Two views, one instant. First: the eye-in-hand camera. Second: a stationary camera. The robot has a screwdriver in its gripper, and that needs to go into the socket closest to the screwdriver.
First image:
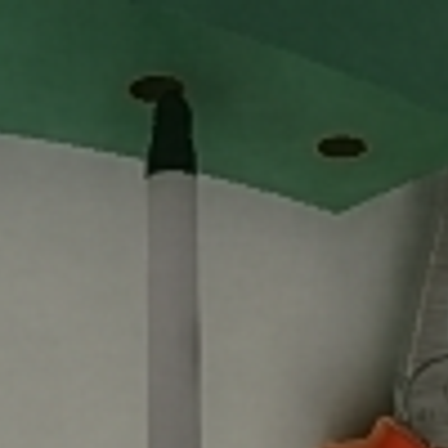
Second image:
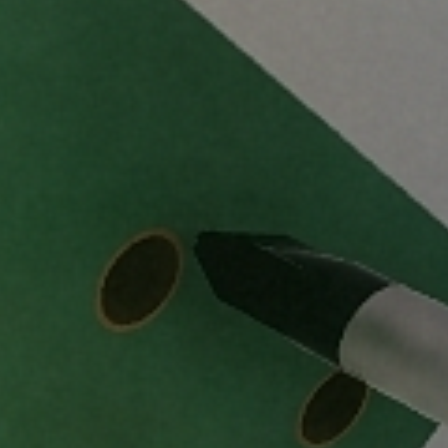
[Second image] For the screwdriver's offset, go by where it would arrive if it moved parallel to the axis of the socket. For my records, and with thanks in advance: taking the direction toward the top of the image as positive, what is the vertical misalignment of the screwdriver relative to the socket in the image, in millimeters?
+4.3 mm
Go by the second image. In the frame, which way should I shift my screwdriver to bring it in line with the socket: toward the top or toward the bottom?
bottom
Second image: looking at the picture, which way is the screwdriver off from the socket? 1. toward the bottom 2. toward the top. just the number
2
